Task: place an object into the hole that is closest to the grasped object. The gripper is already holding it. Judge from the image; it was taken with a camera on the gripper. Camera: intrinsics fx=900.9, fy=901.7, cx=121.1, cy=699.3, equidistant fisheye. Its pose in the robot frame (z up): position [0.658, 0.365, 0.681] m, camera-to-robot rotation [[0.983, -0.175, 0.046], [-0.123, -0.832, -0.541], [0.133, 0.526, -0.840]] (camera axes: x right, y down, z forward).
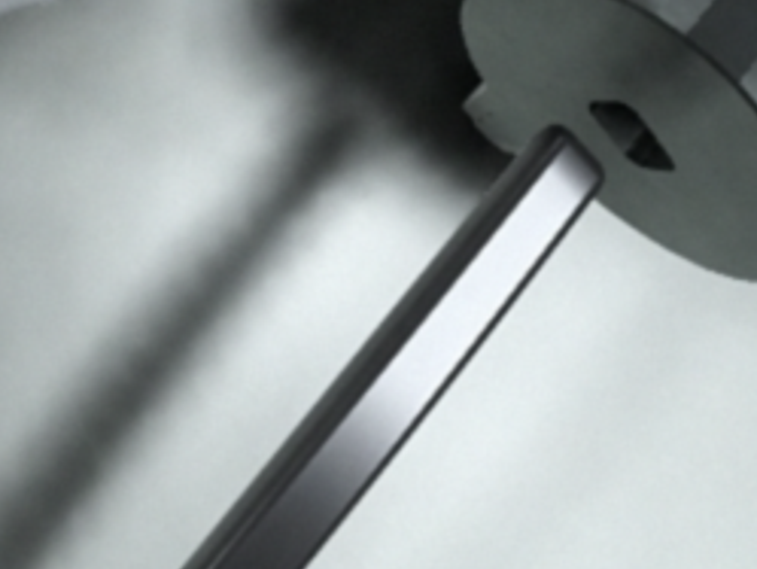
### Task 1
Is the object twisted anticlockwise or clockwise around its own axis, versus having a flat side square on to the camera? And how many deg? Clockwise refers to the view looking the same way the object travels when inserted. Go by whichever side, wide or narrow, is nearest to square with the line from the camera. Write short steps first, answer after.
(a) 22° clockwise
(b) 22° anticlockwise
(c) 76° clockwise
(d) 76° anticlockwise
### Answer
Across its leading end, its midline runs from [554, 118] to [603, 172]
Square to the camera, that would run from [549, 121] to [609, 170]
So it's rolled about 22° clockwise
Final answer: a

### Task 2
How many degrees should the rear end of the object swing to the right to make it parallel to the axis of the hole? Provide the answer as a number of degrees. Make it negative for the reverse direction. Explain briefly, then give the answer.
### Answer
Leading end at [579, 145]
50 mm back along its center line: [329, 458]
If it were straight, that would be at [325, 454]
The difference has a component of 5.4 px to the right
At about 8.71 px/mm, that's 5.4 / 8.71 = 0.6 mm
Its rear end leans asin(0.6 / 50) = 1° that way, so its leading end points to the left
Final answer: -1

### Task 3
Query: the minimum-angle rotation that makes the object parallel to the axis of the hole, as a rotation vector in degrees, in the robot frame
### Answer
[0, 0, -1]

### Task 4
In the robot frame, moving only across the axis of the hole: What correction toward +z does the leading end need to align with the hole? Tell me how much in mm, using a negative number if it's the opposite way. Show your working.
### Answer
Move to the right ≈ 3.9 mm, along [0.64, -0.62, 0.46]
Move further from the camera ≈ 1.0 mm, along [0.33, -0.32, -0.89]
z: 3.9 × 0.46 + 1.0 × -0.89 = 0.9 mm
Final answer: 0.9

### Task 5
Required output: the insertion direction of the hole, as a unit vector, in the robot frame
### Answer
[0.69, 0.72, 0.00]

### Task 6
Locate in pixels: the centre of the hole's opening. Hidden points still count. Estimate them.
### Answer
[631, 135]

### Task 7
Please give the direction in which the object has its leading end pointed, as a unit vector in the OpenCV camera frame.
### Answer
[0.58, -0.73, -0.36]

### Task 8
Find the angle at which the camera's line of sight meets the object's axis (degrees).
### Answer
65

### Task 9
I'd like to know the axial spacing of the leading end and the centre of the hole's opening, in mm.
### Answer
6.4

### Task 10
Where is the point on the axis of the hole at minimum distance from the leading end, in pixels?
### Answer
[603, 169]
